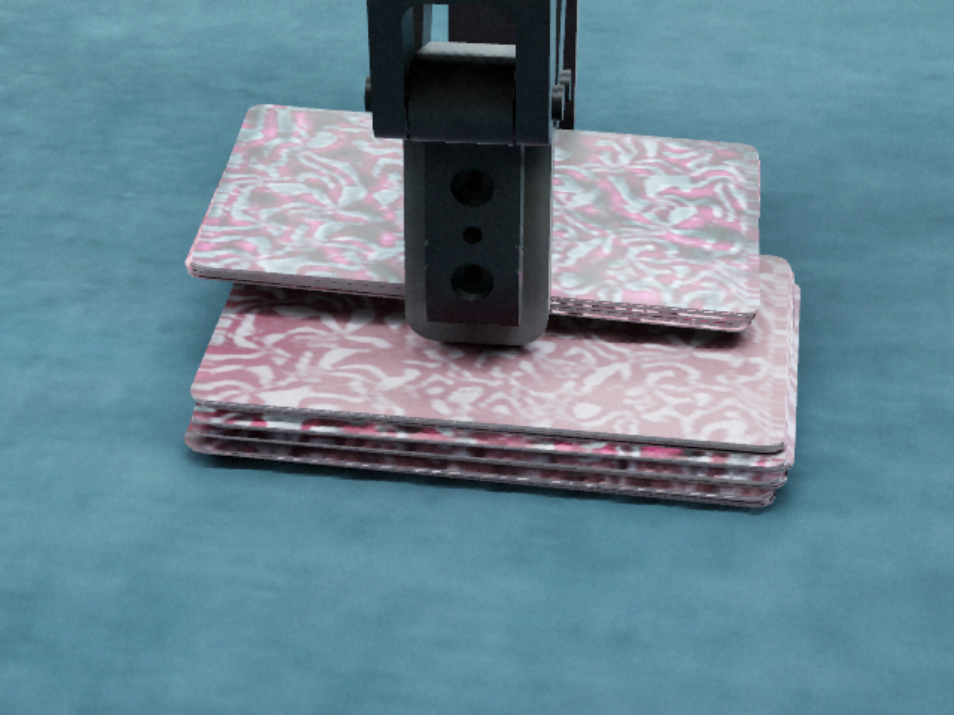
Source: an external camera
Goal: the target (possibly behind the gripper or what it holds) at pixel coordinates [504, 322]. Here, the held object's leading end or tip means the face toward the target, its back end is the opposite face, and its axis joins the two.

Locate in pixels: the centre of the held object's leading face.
(484, 216)

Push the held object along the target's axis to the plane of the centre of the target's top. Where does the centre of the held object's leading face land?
(483, 243)

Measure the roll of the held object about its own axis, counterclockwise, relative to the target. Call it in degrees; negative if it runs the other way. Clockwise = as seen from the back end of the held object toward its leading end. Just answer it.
+0.6

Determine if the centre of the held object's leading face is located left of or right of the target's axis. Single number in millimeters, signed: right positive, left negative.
-4

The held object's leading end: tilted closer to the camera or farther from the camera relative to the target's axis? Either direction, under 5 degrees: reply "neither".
neither

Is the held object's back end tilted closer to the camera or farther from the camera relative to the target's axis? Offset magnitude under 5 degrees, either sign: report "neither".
neither

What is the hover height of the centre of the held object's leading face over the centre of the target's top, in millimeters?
5 mm

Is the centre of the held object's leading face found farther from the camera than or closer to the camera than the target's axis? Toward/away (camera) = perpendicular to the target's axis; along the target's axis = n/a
Farther

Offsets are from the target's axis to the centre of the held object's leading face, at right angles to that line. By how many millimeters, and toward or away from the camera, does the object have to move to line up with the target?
26 mm toward the camera.

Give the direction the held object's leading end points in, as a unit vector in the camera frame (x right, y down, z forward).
[-0.05, 0.85, 0.53]

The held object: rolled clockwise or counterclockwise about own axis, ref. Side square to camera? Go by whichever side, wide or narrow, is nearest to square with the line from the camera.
Clockwise

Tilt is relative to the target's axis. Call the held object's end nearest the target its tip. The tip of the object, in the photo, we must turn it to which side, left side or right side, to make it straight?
right
